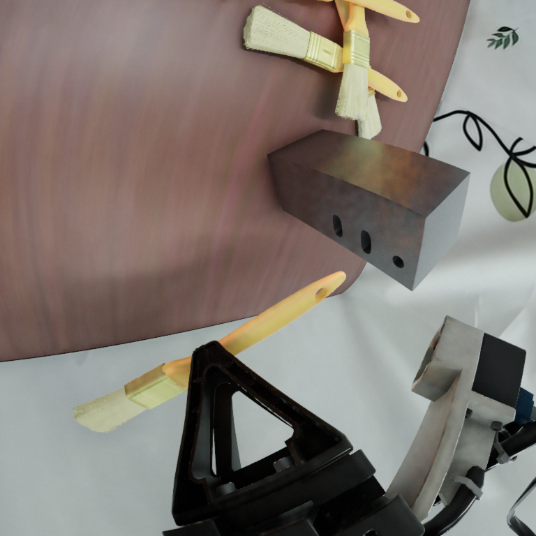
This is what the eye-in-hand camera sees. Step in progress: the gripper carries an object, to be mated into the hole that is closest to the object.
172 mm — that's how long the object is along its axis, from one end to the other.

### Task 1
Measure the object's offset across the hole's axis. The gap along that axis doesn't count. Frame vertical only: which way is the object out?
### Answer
Toward the bottom
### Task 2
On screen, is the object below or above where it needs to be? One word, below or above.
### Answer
below
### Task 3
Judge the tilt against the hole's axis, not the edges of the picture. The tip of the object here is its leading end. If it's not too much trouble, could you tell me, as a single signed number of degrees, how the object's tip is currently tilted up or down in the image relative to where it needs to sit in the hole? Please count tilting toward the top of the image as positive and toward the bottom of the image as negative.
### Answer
-4.9°
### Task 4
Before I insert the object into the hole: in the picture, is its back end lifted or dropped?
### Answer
Lifted
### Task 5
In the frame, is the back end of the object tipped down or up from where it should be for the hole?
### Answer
up
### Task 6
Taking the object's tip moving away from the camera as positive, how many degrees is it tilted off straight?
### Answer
-5.0°
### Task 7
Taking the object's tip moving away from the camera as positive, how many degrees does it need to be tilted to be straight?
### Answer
5.0°
